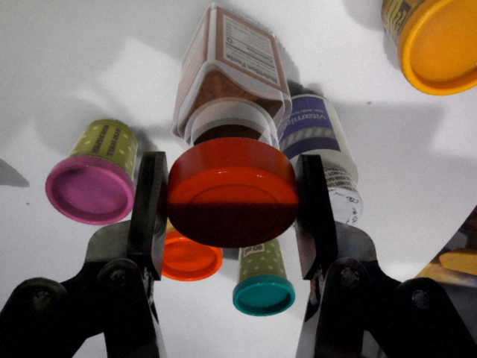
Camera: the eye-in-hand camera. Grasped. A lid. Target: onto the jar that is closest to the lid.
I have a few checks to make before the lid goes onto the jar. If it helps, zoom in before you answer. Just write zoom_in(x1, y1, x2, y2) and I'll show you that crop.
zoom_in(110, 30, 330, 250)
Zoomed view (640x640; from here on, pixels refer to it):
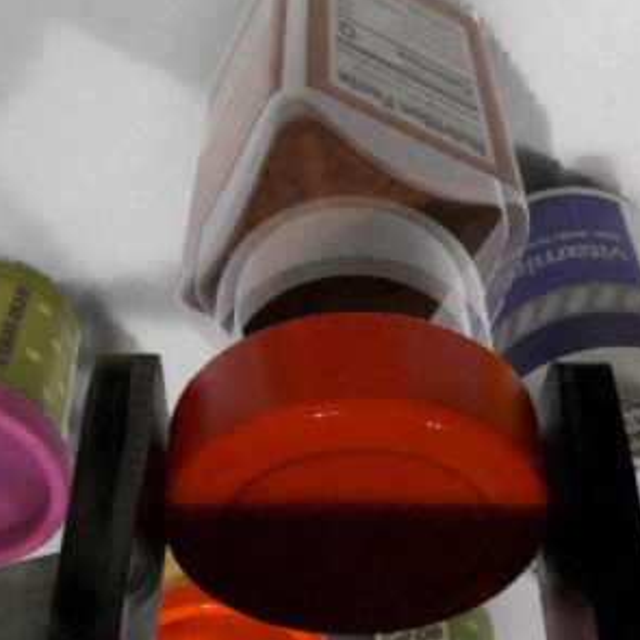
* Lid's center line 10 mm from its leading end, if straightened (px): [356, 504]
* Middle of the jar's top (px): [352, 379]
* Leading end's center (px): [354, 445]

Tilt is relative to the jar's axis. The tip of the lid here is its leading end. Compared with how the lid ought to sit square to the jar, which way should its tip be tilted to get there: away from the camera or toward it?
Away from the camera

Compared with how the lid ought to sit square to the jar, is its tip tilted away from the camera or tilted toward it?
Toward it
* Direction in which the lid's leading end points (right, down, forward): [-0.03, -0.75, 0.66]
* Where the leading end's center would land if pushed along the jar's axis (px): [352, 362]

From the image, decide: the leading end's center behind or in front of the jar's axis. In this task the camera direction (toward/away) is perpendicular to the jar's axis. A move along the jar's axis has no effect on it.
In front
